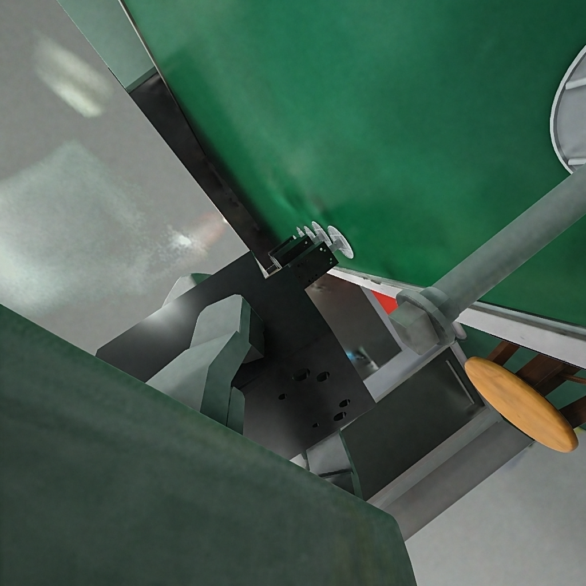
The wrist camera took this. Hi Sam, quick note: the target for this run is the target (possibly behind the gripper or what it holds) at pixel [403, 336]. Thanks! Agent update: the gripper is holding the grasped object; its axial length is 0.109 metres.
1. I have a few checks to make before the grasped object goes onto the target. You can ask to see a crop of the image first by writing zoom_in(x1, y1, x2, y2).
zoom_in(190, 240, 470, 520)
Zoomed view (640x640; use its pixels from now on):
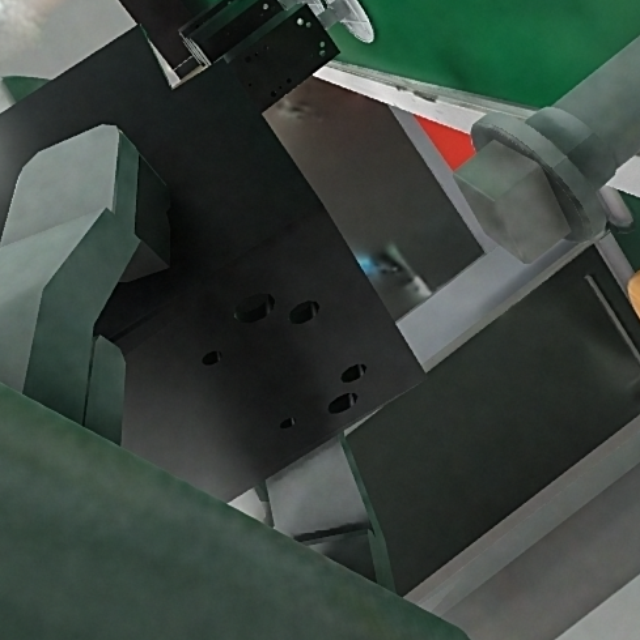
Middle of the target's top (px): (487, 219)
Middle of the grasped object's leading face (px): (329, 223)
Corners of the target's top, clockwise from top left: (447, 170), (493, 203), (528, 270), (482, 233)
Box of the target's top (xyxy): [447, 170, 528, 270]
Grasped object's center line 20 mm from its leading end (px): (241, 279)
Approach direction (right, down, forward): [0.79, -0.61, 0.01]
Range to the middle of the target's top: 12.0 cm
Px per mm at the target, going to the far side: 1.3
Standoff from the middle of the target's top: 23 mm
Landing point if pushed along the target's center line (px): (426, 149)
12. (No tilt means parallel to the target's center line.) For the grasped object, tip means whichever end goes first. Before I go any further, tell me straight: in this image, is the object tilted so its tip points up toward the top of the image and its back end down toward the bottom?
No
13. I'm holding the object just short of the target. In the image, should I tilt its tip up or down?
Up
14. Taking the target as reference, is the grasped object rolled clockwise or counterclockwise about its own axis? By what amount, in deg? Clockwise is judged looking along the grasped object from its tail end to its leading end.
Clockwise, 12°
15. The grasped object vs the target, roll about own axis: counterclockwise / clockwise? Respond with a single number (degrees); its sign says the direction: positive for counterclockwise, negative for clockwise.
-12
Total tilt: 5°
